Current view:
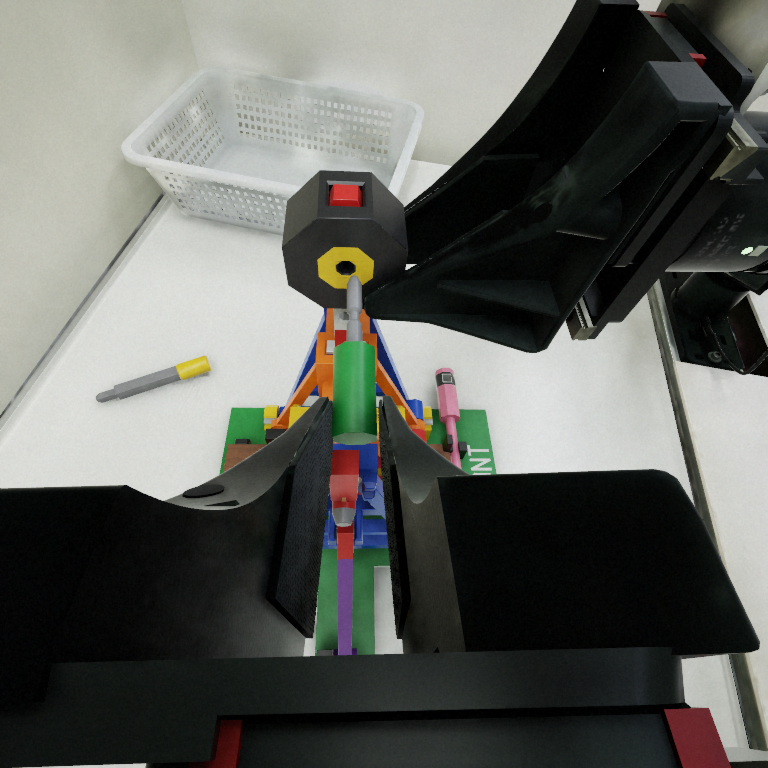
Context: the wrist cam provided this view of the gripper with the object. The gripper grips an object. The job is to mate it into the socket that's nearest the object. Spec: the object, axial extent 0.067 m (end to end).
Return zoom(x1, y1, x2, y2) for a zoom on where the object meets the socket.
zoom(300, 240, 410, 350)
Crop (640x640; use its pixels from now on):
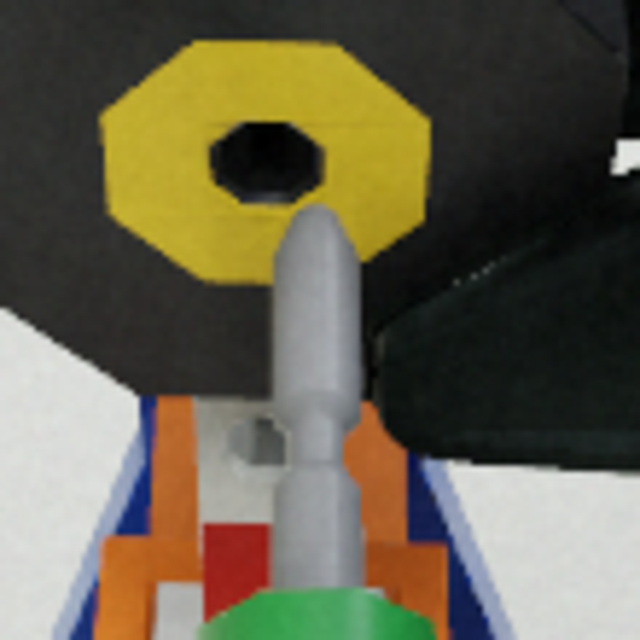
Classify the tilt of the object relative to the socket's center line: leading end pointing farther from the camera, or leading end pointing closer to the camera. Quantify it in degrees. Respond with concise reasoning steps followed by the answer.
If it were straight, the object would be seen about 45° from end-on
It's seen about 53° from end-on
Its back end leans 53 - 45 = 8° farther from the camera, so its leading end points closer to the camera
=> 8° closer
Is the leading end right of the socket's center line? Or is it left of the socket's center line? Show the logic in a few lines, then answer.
Leading end at [315, 214], socket at [267, 167]
Gap along the axis ≈ 2.9 mm
Pushed straight in, it lands at [315, 184]
Its miss has a component of 47.5 px right
Scale that way ≈ 14.53 px/mm
Offset = 47.5 / 14.53 = 3.3 mm
=> right
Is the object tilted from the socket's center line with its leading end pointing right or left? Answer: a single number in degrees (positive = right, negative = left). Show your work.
Leading end at [315, 214]
30 mm back along its center line: [317, 599]
If it were straight, that would be at [322, 563]
The difference has a component of 4.4 px left
At about 15.83 px/mm, that's 4.4 / 15.83 = 0.3 mm
Its back end leans asin(0.3 / 30) = 1° that way, so its leading end points right
=> 1
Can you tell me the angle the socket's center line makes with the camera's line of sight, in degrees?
44
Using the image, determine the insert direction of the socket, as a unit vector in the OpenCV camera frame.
[-0.05, -0.85, 0.52]
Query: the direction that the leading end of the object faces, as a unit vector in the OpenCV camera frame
[-0.03, -0.92, 0.40]
